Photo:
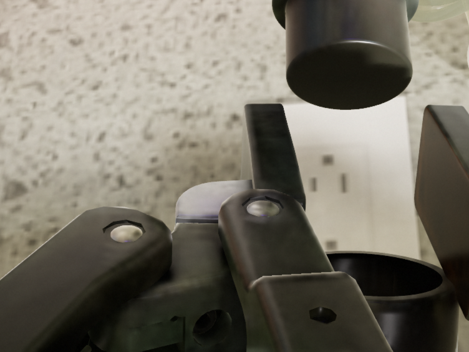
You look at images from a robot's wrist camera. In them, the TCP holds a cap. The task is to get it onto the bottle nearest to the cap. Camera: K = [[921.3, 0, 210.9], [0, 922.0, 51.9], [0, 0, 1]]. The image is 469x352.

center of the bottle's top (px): (348, 78)
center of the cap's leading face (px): (366, 273)
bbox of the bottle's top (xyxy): [285, 41, 413, 111]
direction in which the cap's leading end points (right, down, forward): [0.02, -1.00, -0.05]

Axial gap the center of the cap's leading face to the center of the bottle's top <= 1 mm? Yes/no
no
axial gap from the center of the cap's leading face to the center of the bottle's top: 41 mm
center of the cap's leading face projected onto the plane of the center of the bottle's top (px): (354, 67)

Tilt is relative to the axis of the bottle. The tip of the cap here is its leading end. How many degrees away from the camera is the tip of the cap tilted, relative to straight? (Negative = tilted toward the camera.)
-38°

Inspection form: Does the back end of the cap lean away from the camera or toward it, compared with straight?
The back end leans 38° away from the camera.

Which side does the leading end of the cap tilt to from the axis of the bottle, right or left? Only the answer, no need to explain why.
right

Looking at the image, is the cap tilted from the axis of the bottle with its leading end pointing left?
no

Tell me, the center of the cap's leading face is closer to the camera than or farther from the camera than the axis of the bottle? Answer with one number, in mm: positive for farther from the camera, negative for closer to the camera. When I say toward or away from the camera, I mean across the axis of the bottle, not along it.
-4

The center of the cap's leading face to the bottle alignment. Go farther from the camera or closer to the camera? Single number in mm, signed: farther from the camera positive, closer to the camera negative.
4
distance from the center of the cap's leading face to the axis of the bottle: 4 mm
